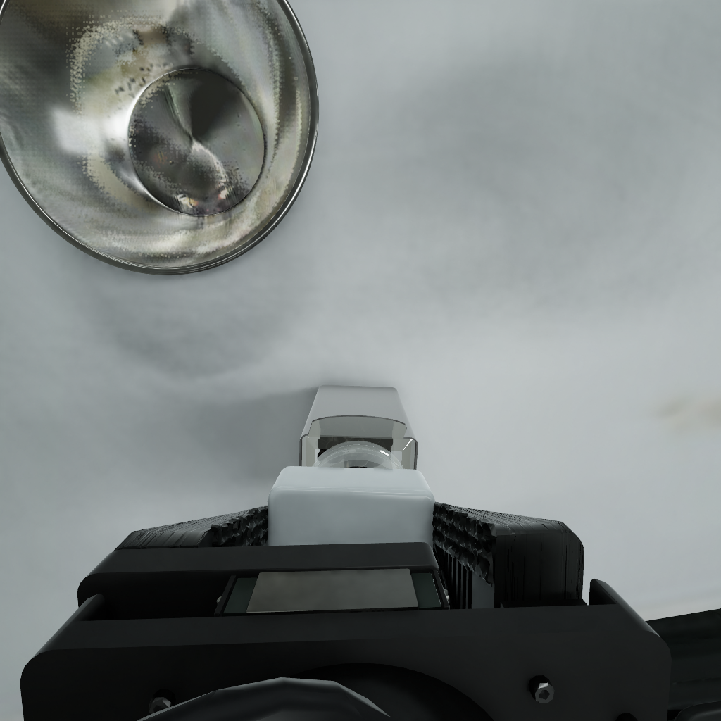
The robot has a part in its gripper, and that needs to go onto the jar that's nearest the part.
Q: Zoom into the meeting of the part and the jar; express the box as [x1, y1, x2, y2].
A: [190, 400, 440, 650]
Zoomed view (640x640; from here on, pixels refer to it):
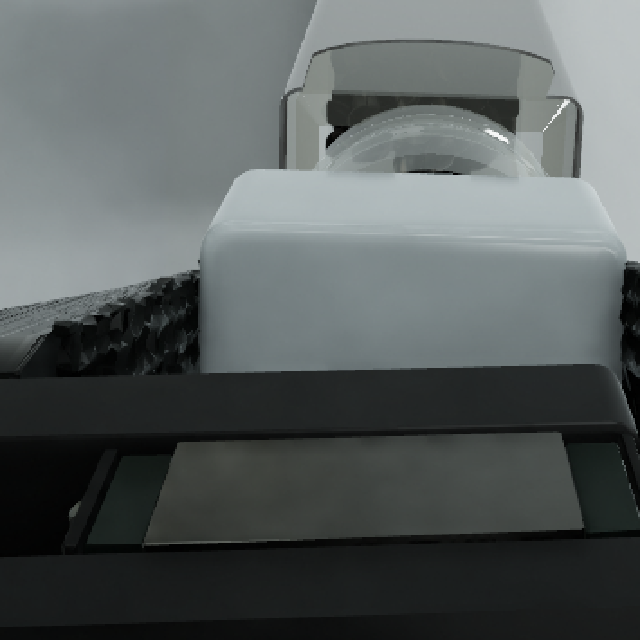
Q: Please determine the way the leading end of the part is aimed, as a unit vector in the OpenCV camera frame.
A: [-0.02, -0.05, 1.00]
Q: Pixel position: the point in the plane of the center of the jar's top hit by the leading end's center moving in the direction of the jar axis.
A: x=411, y=294
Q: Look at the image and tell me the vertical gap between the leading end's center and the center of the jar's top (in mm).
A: 17.3
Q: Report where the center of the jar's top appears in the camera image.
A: x=427, y=290
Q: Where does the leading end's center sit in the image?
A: x=409, y=353
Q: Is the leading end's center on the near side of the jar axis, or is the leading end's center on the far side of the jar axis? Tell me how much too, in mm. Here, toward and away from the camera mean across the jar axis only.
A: 0.7 mm to the far side
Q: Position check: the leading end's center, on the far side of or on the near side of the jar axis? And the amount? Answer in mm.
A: 0.7 mm to the far side
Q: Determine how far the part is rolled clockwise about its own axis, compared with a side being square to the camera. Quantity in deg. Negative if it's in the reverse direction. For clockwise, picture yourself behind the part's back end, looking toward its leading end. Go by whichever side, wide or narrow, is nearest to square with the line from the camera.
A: +1
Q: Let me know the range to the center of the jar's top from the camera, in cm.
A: 19.7 cm
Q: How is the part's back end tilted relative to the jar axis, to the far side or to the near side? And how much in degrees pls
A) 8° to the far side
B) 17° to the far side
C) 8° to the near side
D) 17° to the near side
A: C
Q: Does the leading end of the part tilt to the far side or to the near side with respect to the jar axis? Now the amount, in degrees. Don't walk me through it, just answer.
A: 8° to the far side
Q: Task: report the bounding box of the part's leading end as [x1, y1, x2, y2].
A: [221, 168, 600, 535]
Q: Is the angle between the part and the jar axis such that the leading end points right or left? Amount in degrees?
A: 0°
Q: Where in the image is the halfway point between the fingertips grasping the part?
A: x=410, y=302
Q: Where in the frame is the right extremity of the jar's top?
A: x=574, y=291
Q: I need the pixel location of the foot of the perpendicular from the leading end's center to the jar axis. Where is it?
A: x=428, y=349
